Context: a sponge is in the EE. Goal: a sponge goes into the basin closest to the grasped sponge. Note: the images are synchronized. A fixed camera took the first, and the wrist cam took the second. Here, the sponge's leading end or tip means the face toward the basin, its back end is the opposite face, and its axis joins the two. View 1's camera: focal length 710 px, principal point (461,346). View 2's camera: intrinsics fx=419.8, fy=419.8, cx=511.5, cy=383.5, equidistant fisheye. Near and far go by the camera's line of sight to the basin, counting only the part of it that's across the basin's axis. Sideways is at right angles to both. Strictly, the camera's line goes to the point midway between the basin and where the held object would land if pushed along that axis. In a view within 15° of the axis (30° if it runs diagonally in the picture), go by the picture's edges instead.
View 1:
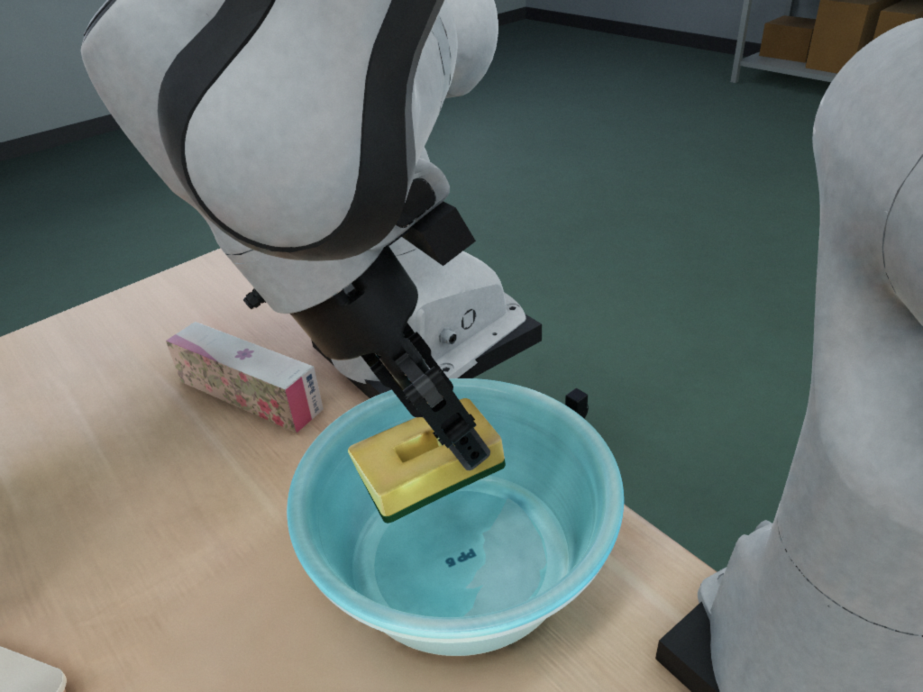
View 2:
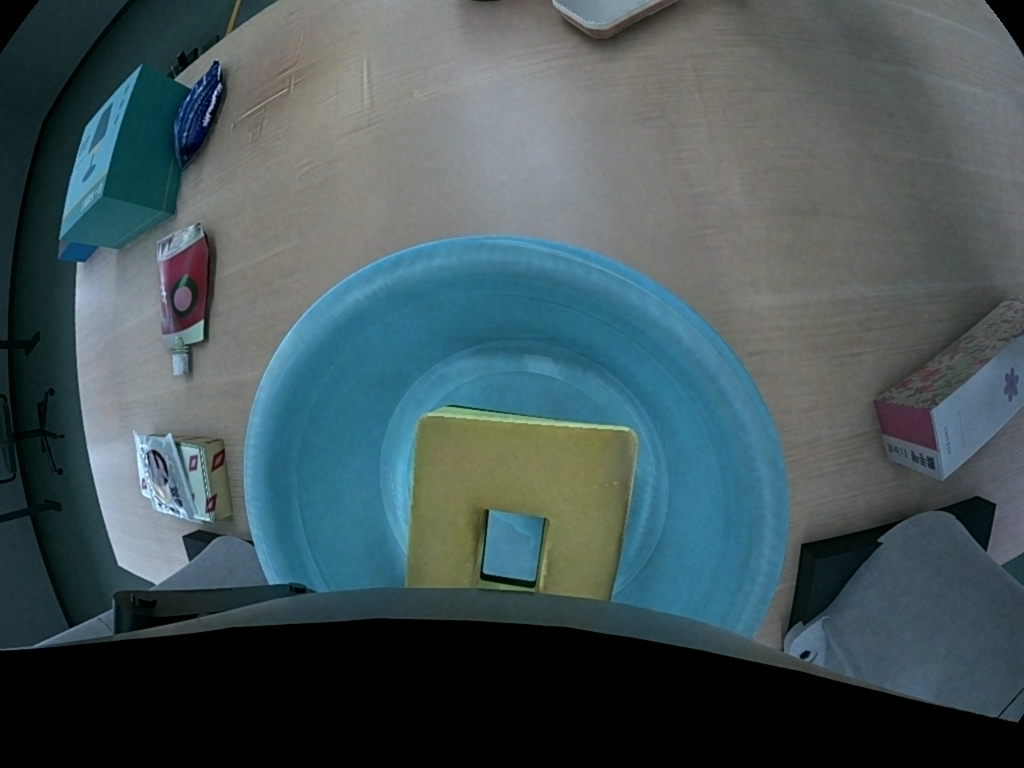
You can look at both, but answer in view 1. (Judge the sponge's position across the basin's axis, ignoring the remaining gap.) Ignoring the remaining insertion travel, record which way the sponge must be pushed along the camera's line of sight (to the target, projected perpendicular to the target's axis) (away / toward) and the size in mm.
Toward, 12.8 mm
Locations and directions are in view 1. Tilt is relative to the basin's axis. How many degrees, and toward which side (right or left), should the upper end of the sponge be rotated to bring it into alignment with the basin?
7° to the right
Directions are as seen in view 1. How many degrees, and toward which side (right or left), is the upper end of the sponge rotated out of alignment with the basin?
7° to the left
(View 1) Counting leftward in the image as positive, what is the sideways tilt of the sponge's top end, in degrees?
7°
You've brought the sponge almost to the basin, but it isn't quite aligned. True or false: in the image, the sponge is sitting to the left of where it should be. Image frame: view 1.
True
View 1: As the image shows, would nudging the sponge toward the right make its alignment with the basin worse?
No
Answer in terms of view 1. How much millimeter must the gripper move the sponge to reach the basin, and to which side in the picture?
15.9 mm to the right
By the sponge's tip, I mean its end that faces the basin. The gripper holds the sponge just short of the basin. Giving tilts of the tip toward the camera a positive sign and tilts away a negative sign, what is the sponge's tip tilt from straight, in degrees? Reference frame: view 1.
+6°
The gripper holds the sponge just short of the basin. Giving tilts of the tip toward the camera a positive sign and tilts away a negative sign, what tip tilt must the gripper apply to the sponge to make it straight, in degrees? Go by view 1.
-6°
